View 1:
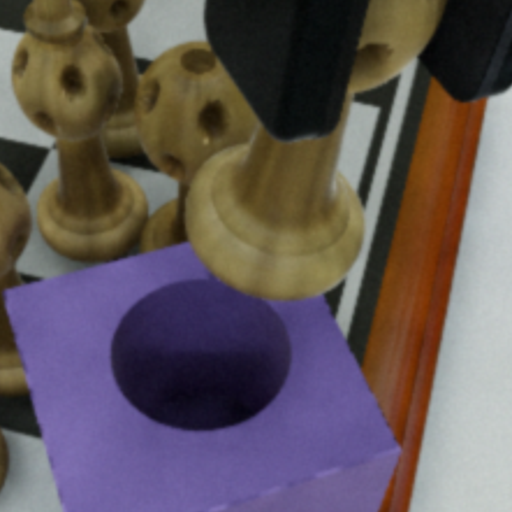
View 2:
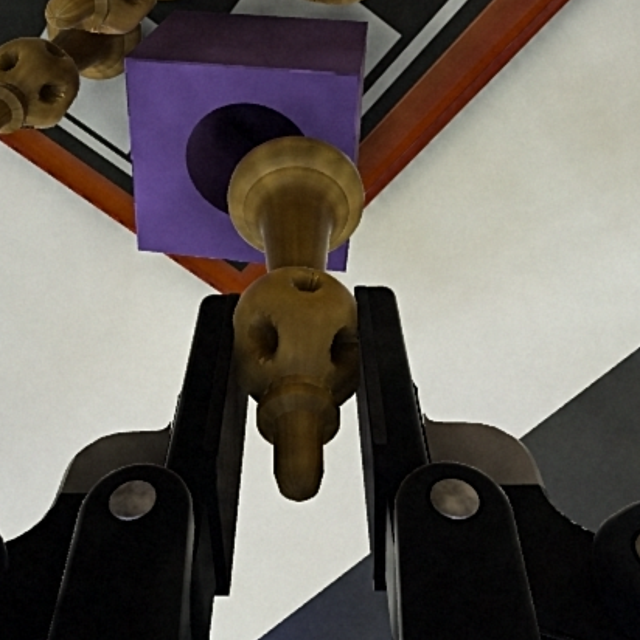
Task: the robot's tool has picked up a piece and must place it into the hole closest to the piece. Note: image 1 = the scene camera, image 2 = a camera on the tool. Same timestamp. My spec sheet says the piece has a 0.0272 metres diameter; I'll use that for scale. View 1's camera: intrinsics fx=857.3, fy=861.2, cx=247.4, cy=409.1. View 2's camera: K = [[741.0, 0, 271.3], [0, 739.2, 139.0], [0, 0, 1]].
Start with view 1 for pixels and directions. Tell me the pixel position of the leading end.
(271,232)
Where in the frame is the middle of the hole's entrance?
(201,351)
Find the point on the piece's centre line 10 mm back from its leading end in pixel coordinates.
(285,186)
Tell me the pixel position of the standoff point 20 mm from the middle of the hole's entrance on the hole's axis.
(198,274)
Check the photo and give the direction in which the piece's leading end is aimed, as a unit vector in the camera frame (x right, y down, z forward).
[-0.18, 0.48, 0.86]
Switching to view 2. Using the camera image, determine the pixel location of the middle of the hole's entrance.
(248,163)
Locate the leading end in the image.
(295,191)
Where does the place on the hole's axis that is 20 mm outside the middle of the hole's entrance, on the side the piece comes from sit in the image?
(231,206)
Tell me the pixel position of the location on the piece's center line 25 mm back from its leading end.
(296,269)
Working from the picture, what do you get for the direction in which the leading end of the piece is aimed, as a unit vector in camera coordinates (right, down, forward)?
[0.02, -0.48, 0.87]
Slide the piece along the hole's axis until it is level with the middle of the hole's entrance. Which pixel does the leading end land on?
(306,150)
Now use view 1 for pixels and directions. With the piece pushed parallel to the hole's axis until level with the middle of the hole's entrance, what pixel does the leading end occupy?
(266,308)
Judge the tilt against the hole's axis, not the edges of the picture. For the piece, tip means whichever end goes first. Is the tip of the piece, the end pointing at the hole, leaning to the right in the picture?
No
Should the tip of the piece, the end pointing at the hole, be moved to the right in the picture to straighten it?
Yes
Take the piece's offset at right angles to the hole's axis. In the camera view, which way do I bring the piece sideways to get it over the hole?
To the left
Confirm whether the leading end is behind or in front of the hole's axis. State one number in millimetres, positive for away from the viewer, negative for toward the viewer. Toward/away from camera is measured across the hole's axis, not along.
9.0
